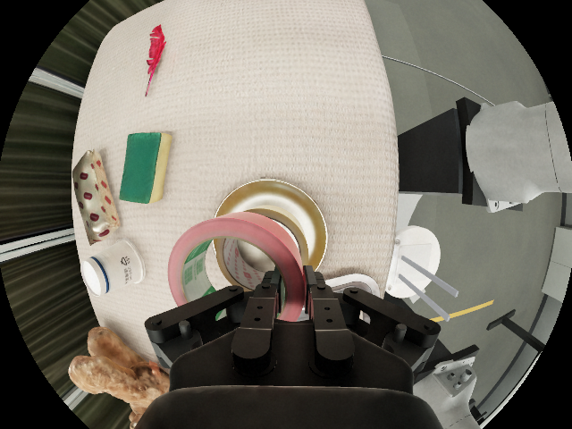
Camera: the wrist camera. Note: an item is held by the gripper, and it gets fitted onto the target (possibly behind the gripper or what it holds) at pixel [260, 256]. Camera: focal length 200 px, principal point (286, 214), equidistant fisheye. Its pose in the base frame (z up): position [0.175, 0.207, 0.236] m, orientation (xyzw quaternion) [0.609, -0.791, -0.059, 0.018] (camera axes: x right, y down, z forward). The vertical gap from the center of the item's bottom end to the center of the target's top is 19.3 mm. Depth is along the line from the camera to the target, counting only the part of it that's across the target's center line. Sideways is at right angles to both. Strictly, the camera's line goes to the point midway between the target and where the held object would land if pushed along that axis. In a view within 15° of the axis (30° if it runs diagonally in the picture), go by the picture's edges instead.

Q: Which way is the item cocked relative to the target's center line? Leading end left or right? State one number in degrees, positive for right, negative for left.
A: 0

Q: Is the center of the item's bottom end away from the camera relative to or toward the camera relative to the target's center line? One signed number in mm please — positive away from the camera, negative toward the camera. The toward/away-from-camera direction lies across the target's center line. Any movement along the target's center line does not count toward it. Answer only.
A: +10.8

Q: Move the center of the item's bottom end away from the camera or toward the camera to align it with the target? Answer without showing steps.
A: toward

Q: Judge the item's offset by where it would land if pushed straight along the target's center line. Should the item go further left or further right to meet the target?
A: right

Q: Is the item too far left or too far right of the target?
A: left

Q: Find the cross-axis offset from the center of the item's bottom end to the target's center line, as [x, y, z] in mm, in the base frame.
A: [2.5, -12.7, 0.0]

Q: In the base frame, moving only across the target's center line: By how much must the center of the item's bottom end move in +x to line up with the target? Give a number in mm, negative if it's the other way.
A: +2.5

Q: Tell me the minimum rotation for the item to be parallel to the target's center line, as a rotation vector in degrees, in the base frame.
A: [-1, -1, 0]

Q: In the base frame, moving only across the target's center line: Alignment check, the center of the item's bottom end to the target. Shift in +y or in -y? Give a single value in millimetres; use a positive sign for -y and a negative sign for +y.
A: +12.7

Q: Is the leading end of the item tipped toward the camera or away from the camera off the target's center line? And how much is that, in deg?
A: away, 1 degree

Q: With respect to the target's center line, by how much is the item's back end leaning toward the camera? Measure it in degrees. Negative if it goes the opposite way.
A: +1

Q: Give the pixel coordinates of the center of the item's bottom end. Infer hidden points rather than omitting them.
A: (244, 269)

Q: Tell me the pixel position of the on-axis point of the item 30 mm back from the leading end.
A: (235, 283)

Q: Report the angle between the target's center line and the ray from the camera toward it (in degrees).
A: 21 degrees

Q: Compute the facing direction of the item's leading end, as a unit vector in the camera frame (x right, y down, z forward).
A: [0.03, -0.10, 0.99]

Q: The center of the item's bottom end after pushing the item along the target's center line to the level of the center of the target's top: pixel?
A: (249, 261)

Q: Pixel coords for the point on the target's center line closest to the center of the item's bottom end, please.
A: (256, 263)

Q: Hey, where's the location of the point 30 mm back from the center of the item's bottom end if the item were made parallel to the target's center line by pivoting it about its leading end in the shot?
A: (234, 283)
